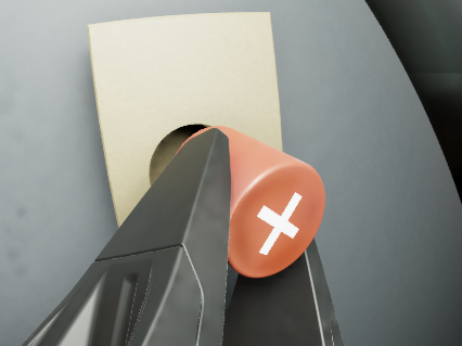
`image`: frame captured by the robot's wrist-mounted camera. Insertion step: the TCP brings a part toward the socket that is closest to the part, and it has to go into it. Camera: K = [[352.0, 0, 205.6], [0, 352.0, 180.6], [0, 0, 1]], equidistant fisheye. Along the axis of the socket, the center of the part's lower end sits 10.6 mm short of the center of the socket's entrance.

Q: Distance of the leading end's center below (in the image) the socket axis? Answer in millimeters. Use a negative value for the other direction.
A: -1.8

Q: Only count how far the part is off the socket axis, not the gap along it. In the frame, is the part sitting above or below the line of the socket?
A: Above

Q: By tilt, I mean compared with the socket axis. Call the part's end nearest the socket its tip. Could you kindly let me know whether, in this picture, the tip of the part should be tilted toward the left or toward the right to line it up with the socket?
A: The tip should be tilted toward the right.

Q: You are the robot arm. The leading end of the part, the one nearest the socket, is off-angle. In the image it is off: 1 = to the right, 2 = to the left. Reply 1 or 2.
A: 2

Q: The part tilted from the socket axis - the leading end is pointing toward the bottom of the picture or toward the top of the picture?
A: up

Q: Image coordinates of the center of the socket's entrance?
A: (197, 172)

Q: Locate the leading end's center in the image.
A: (212, 173)

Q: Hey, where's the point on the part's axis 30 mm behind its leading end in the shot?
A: (277, 219)

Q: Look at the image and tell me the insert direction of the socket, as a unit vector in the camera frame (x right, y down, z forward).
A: [-0.29, -0.23, 0.93]

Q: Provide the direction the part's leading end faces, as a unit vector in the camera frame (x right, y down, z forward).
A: [-0.48, -0.36, 0.80]

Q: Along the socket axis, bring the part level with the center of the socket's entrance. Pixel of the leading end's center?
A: (202, 166)

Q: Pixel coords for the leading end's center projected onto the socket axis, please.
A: (206, 180)

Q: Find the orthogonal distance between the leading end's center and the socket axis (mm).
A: 2.4 mm
